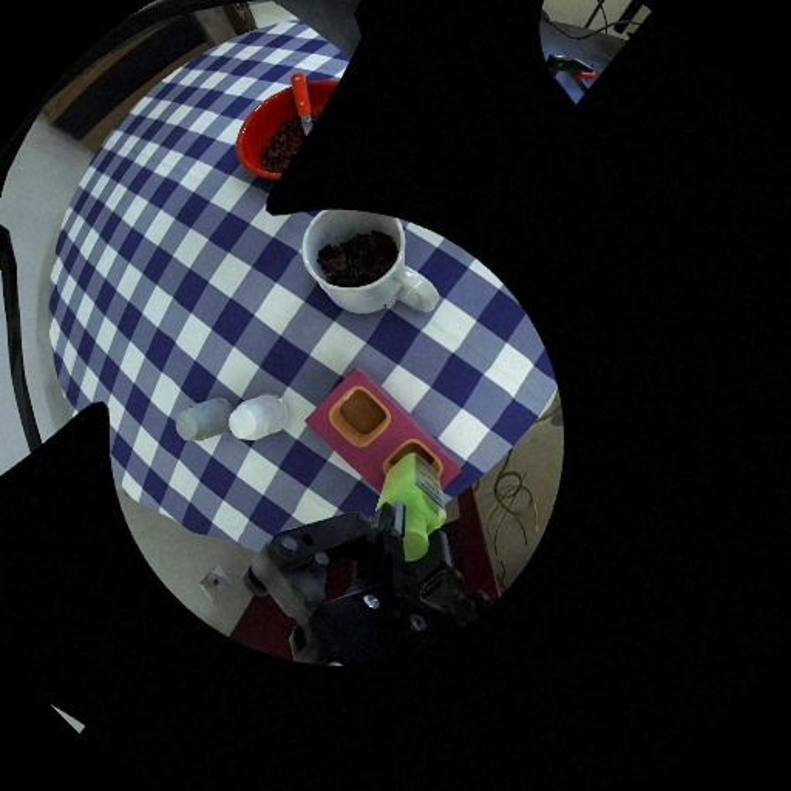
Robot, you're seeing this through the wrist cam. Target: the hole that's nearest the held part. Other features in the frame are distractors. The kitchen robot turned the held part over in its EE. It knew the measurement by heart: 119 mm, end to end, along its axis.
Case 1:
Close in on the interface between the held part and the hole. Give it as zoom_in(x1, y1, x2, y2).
zoom_in(340, 440, 510, 610)
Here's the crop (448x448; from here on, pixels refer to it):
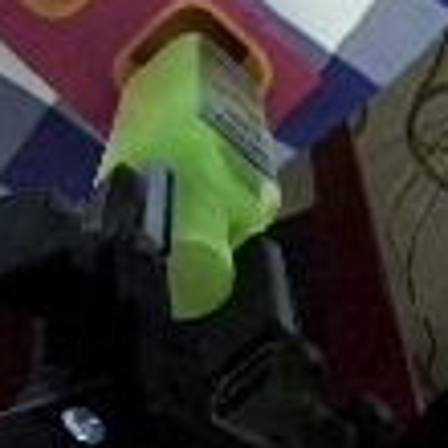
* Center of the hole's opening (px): [193, 73]
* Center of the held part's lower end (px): [192, 97]
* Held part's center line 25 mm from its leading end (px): [190, 125]
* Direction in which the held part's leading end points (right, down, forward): [0.06, -0.11, 0.99]
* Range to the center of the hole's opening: 29.0 cm
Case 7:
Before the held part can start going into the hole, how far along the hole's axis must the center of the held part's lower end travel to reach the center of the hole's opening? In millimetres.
Hard to tell from this far: about 0 to 24 mm. A closer look would settle it.
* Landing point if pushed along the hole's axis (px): [191, 94]
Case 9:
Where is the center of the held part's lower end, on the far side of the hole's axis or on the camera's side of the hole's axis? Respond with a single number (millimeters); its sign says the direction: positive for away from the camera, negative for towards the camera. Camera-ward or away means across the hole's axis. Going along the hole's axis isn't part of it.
7
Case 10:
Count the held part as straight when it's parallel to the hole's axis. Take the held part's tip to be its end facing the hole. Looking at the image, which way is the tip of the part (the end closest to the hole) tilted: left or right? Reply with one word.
right
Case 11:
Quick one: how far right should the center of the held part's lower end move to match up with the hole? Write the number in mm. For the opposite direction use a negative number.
2
